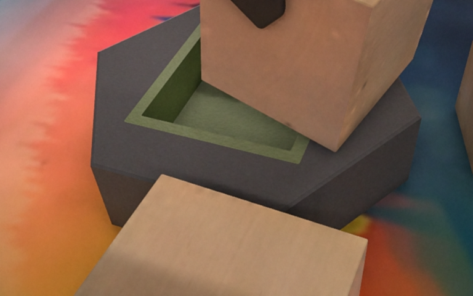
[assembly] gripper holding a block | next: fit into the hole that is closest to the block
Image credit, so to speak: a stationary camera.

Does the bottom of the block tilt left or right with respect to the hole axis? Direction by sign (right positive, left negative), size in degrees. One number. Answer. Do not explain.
-6
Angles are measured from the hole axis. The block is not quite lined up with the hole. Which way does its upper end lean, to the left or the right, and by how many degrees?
To the right, 6°
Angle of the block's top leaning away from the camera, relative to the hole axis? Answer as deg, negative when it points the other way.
-4
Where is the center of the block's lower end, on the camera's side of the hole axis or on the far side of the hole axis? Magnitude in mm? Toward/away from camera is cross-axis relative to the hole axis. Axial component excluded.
Camera's side, 0.6 mm
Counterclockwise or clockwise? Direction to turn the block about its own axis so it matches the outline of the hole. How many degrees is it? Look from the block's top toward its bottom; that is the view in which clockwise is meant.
Counterclockwise, 14 degrees
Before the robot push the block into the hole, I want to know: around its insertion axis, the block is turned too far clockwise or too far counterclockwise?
Too far clockwise
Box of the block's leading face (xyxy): [200, 3, 413, 153]
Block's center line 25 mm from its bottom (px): (319, 14)
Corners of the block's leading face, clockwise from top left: (200, 80), (289, 3), (413, 59), (335, 153)
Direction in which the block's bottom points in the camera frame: [-0.03, 0.65, 0.76]
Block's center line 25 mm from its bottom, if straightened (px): (311, 11)
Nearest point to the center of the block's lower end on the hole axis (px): (243, 70)
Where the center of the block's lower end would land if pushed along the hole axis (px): (309, 79)
